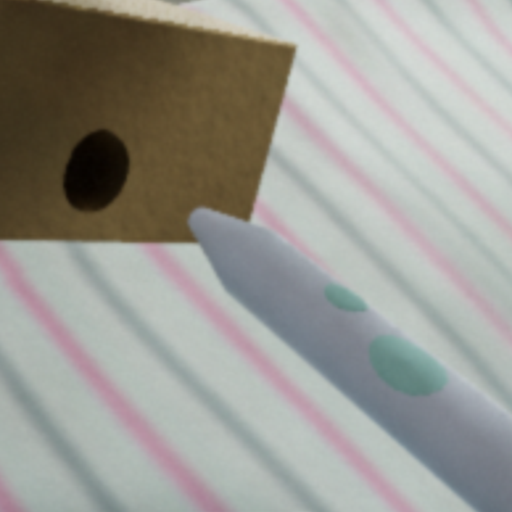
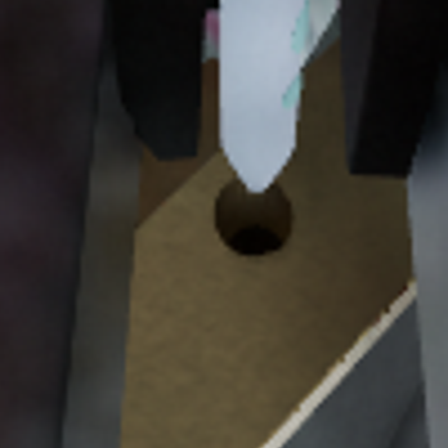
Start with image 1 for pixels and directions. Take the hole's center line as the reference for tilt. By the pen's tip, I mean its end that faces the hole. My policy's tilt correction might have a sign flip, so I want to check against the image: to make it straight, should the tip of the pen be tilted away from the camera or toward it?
The tip should be tilted toward the camera.

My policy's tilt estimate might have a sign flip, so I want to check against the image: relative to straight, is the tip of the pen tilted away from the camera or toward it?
The tip is tilted away from the camera.

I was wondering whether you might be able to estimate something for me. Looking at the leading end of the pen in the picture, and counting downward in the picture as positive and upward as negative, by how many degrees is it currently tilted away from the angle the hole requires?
-10°

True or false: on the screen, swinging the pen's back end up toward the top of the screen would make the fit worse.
False

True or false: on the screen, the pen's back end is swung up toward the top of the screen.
False
